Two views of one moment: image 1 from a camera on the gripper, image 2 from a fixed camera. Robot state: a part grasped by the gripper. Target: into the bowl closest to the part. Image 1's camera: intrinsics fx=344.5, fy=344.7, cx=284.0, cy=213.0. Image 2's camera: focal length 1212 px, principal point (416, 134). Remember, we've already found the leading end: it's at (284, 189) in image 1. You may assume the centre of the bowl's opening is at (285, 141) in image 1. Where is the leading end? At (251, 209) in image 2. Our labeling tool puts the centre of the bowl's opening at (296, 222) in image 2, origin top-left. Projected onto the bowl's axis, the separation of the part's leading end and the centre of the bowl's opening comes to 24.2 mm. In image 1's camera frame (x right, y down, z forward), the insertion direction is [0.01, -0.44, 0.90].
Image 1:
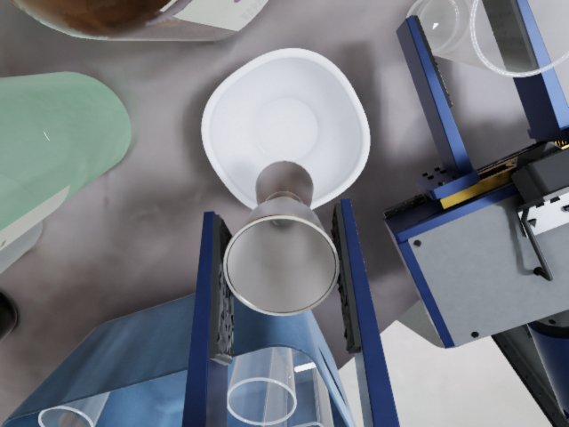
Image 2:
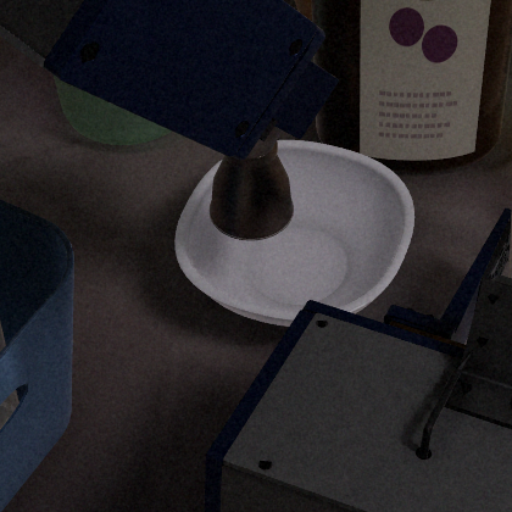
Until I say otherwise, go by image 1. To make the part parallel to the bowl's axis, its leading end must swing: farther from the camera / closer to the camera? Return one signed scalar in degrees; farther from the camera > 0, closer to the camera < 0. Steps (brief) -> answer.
Leading end at (284, 189)
50 mm back along its center line: (284, 224)
If it were straight, that would be at (283, 229)
The difference has a component of 4.6 px closer to the camera
At about 1.88 px/mm, that's 4.6 / 1.88 = 2.4 mm
Its tail end leans asin(2.4 / 50) = 3° that way, so its leading end points farther from the camera
Final answer: -3
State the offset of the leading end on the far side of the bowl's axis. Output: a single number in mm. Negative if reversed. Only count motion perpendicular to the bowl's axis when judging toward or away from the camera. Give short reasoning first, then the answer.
Image 1: leading end at (284, 189), bowl at (285, 141)
Image 2: leading end at (251, 209), bowl at (296, 222)
Let g be the gap along the axis, d the offset away from image 1's camera, and s the offset to the right in image 1
s ≈ 0.3 mm
In image 1 it looks 27.6 mm out along the axis: 0.25 g + 0.97 d = 27.6
In image 2 it looks 6.2 mm out along the axis: 0.66 g - 0.43 d - 0.62 s = 6.2
Solving: g = 24.2 mm, d = 22.2 mm
Final answer: 22.2
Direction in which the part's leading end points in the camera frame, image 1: [0.00, -0.40, 0.92]
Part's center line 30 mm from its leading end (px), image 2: (250, 159)
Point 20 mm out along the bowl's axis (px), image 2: (294, 191)
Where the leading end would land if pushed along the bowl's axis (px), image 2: (255, 247)
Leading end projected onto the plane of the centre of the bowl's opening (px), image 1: (285, 175)
